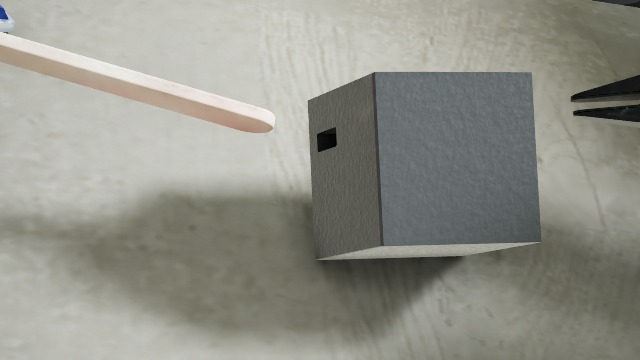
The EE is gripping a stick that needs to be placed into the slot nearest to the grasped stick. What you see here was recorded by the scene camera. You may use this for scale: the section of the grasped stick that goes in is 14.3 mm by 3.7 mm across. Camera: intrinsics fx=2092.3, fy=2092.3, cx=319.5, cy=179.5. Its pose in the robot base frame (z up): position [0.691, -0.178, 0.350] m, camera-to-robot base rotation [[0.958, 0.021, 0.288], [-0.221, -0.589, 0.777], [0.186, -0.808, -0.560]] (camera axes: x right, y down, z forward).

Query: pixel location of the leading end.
(271, 125)
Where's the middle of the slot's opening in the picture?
(326, 139)
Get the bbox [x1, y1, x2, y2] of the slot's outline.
[316, 126, 336, 152]
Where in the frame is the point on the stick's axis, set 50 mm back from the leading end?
(101, 76)
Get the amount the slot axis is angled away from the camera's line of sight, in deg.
70.3°
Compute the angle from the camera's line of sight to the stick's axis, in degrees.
69.6°
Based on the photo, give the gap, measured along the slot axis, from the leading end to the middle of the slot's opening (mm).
16.9 mm
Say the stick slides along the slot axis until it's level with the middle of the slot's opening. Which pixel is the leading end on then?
(330, 125)
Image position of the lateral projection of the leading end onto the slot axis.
(268, 140)
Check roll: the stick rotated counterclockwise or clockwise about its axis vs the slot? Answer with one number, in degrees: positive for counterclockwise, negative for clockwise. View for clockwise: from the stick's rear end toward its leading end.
5.0
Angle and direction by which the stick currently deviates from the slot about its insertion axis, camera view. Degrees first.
5.0° counterclockwise
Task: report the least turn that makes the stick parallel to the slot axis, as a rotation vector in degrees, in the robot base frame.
[1, -14, 6]
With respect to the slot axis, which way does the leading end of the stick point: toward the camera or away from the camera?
away
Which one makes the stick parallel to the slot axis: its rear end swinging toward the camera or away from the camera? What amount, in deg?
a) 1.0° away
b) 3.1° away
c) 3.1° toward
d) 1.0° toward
b
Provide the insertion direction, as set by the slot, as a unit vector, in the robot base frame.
[1.00, 0.06, 0.00]
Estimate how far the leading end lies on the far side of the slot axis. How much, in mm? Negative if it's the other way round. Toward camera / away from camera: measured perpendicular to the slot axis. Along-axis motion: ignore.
-2.9
